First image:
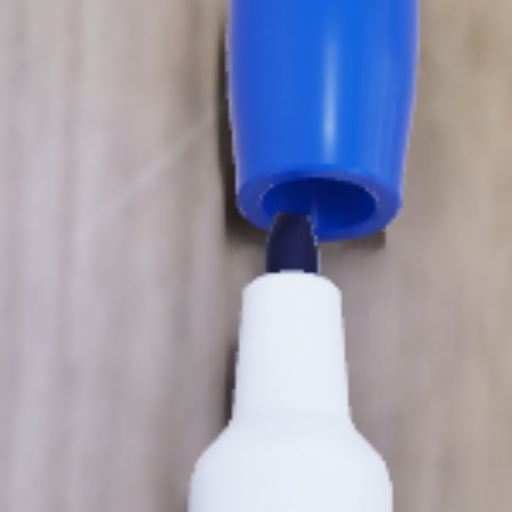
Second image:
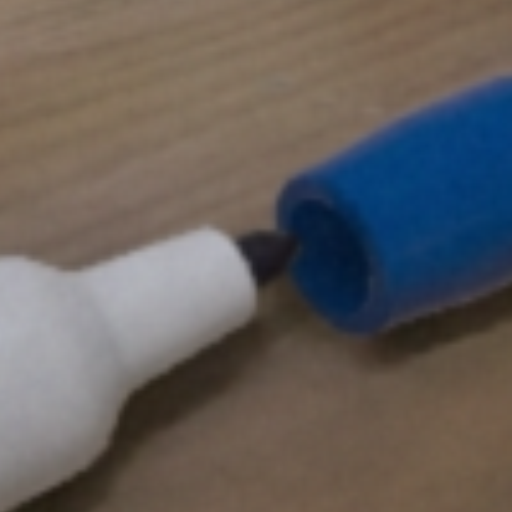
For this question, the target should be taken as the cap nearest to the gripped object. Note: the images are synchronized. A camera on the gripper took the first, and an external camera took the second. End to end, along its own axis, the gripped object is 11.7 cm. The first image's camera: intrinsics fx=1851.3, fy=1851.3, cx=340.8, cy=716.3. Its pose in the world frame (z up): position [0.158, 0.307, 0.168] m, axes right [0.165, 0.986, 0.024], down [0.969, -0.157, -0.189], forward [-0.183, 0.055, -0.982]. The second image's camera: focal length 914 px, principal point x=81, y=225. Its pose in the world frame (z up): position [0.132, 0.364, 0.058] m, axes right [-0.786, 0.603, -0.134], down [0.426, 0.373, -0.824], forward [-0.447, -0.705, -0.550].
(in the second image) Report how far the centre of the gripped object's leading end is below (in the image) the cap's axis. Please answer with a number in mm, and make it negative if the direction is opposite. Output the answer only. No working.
-2.2
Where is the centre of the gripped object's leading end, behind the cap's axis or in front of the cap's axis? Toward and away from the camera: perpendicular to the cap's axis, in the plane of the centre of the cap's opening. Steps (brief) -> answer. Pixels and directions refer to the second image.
The second image: leading end at x=304, y=239, cap at x=326, y=256
The first image: leading end at x=286, y=205, cap at x=318, y=206
Let g be the gap along the axis, d the offset away from the second image's camera, and s the offset downward in the second image
s ≈ -2.2 mm
In the second image it looks 1.1 mm out along the axis: 0.86 g + 0.52 d + 0.01 s = 1.1
In the first image it looks -3.0 mm across the axis (right is positive): -0.73 d + 0.68 s = -3.0
Solving: g = 0.1 mm, d = 2.1 mm
=> behind
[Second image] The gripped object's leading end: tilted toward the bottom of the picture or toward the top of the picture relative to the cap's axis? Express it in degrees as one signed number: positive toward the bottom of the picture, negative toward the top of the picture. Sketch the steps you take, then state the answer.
Leading end at x=304, y=239
20 mm back along its center line: x=111, y=329
If it were straight, that would be at x=108, y=325
The difference has a component of 5.4 px toward the bottom of the picture
At about 12.17 px/mm, that's 5.4 / 12.17 = 0.4 mm
Its tail end leans asin(0.4 / 20) = 1° that way, so its leading end points toward the top of the picture
=> -1
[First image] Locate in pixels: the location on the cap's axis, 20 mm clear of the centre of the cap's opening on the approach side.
x=313, y=412
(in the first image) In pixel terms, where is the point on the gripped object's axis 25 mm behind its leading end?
x=284, y=465
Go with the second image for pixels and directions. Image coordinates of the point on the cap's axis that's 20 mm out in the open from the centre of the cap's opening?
x=126, y=346
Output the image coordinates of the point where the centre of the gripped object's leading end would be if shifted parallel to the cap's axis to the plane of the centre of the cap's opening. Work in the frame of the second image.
x=304, y=239
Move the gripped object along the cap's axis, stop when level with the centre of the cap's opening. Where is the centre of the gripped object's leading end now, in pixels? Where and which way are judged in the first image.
x=286, y=204
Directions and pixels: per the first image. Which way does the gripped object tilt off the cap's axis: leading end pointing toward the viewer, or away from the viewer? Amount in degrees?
toward, 1°
